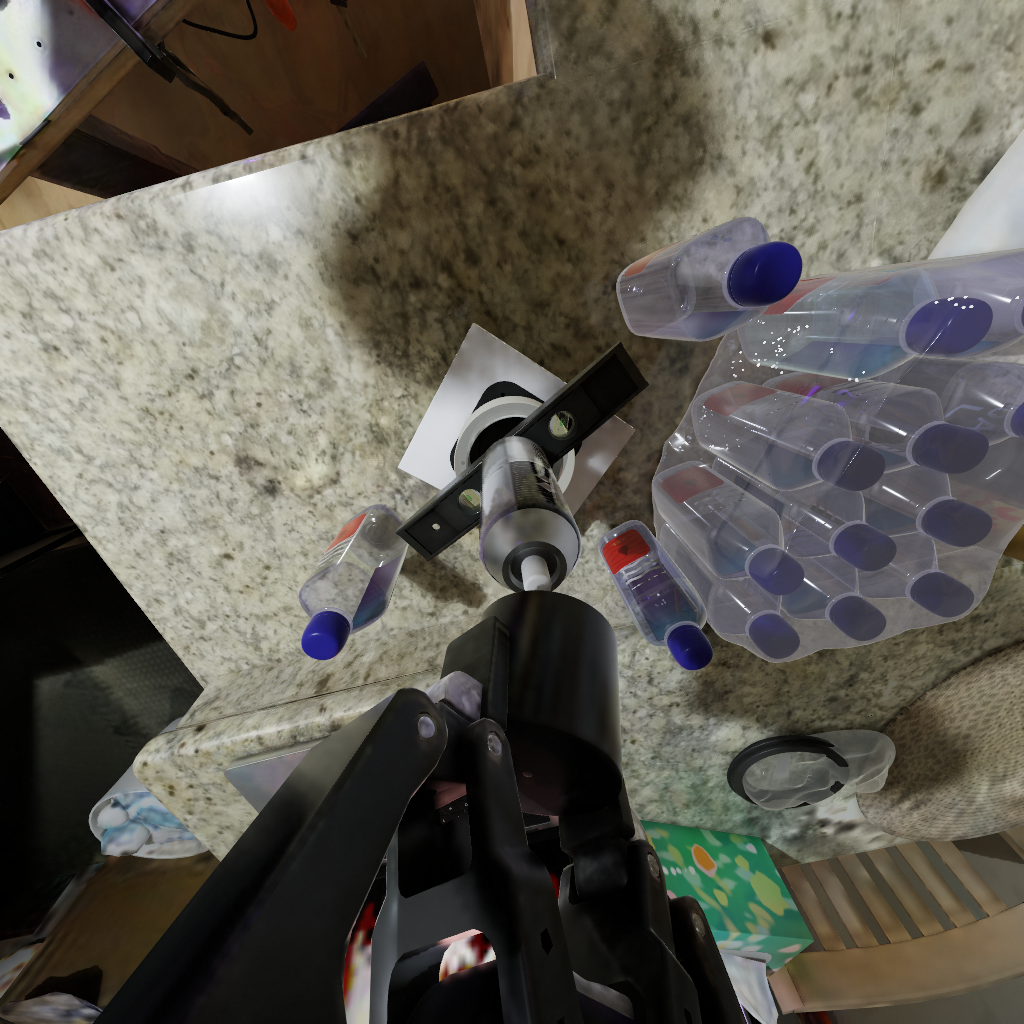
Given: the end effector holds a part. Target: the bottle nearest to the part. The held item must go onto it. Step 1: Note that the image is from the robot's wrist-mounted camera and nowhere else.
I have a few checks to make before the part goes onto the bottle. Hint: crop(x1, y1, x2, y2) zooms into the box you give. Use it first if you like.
crop(450, 560, 690, 800)
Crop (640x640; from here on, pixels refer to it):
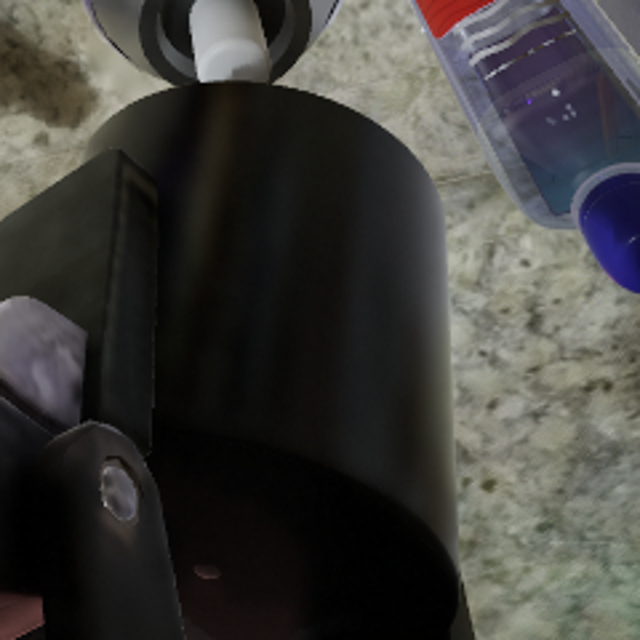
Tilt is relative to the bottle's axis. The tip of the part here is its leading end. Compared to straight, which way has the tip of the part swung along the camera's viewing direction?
Toward the camera
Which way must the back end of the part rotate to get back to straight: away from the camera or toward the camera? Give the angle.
Toward the camera, 6°
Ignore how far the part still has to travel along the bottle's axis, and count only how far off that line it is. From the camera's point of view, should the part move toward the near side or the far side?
Toward the near side.
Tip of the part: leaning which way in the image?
Right
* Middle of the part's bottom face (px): (255, 216)
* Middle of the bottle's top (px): (234, 73)
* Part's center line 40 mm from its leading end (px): (215, 508)
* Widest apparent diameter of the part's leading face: 374 px
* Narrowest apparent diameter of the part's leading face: 246 px
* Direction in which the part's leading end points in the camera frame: [0.17, -0.54, 0.82]
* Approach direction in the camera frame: [-0.06, -0.42, 0.91]
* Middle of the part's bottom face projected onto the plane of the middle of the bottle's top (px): (232, 96)
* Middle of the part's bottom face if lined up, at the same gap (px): (257, 191)
